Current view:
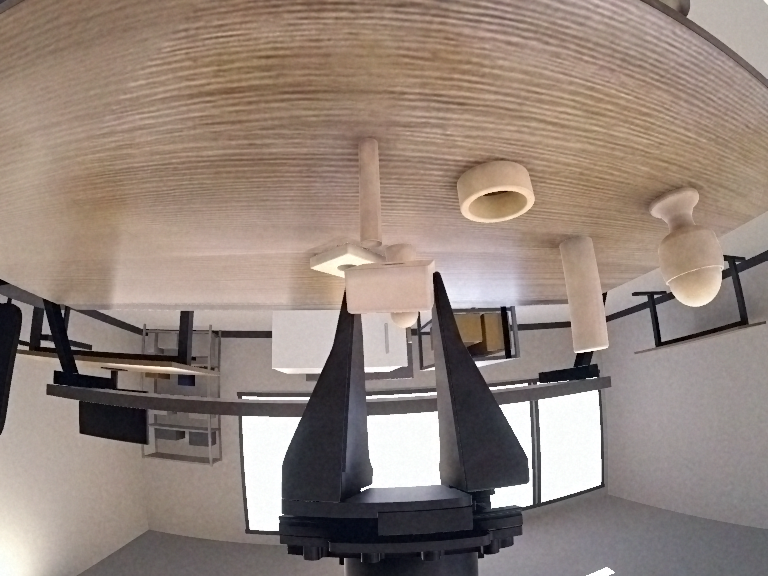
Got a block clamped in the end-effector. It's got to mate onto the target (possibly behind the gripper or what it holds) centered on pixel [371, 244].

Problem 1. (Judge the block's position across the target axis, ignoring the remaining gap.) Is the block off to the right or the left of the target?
It's off to the right.

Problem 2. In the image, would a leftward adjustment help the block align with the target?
Yes

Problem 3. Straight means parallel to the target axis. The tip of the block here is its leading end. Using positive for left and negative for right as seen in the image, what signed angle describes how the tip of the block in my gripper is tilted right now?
1.7°

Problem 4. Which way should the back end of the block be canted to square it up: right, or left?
It should be canted left.

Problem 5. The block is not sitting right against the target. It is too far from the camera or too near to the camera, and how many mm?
Too near to the camera, by 2.5 mm.

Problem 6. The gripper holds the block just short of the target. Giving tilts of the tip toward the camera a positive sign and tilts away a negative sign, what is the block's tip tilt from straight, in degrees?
+23.4°
